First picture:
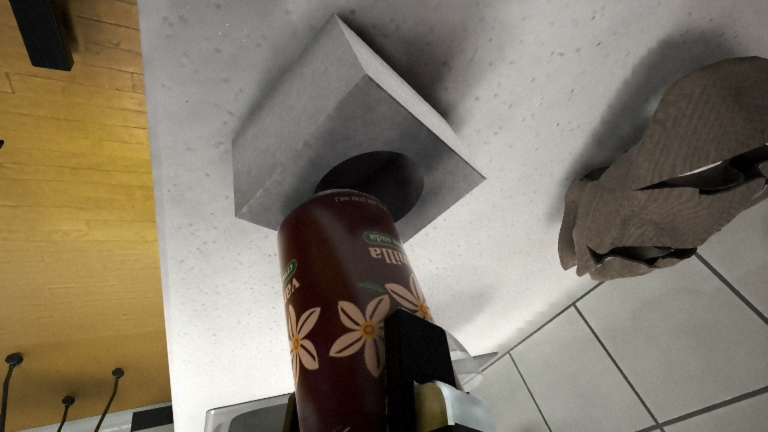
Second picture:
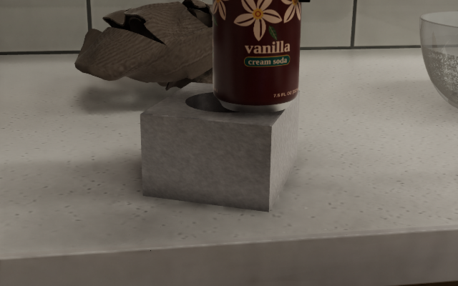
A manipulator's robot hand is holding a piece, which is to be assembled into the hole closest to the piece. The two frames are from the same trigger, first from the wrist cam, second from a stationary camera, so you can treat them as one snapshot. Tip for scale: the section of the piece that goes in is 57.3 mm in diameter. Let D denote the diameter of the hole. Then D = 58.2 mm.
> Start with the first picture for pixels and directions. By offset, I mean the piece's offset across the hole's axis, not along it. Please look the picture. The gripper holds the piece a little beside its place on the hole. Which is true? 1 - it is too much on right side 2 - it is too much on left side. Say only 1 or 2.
2
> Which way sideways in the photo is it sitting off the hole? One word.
left
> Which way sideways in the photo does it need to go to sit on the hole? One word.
right
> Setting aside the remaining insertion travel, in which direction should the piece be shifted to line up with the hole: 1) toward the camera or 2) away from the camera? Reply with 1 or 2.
1
